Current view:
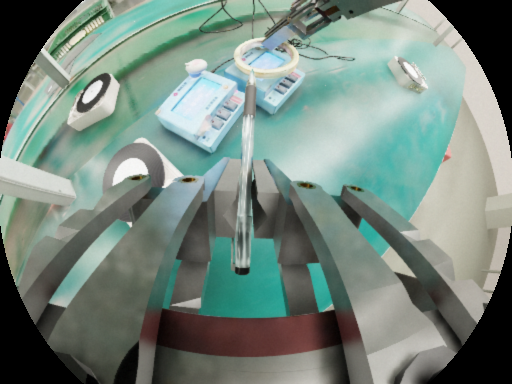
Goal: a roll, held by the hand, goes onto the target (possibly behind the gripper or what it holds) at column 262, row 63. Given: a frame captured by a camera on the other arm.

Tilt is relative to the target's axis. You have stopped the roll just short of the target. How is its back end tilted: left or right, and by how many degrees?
Left, 6.8°
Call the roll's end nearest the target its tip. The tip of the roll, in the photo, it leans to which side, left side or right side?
right
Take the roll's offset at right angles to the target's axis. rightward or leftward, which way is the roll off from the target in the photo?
rightward
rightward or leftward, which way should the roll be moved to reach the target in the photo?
leftward
